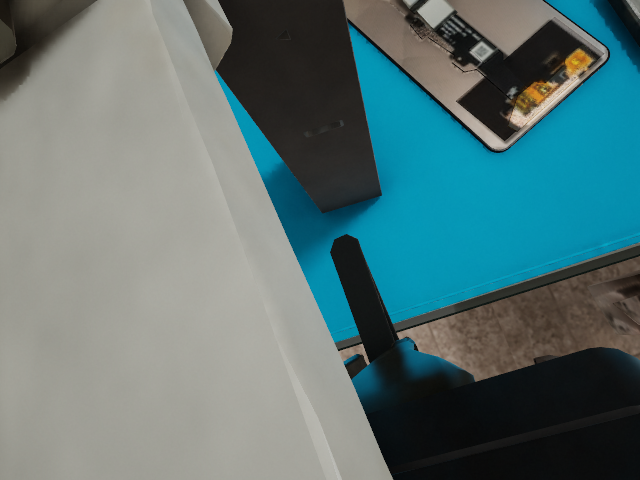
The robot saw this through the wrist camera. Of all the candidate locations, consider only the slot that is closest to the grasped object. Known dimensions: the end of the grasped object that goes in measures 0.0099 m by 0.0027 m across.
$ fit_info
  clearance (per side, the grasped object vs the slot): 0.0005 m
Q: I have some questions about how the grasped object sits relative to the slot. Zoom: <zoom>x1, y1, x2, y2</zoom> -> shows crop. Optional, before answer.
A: <zoom>190, 70, 520, 400</zoom>
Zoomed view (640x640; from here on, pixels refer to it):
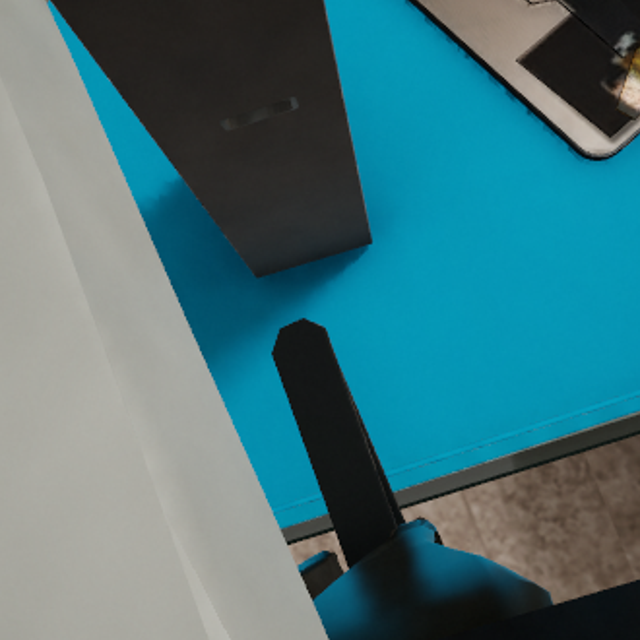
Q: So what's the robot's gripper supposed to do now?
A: Swing the grasped object's rear end 6° left and 6° to the near side, pivoting on its leading end. Roll it 16° clockwise, as seen from its rear end. Shift the grasped object 3.4 mm right. Then guide it straight in.
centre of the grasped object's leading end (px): [293, 321]
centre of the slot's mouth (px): [259, 114]
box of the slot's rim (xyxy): [225, 98, 293, 129]
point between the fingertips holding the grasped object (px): [384, 579]
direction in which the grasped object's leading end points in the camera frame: [-0.35, -0.93, 0.15]
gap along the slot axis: 34.6 mm
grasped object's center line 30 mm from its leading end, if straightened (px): [346, 518]
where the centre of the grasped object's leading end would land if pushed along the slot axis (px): [239, 120]
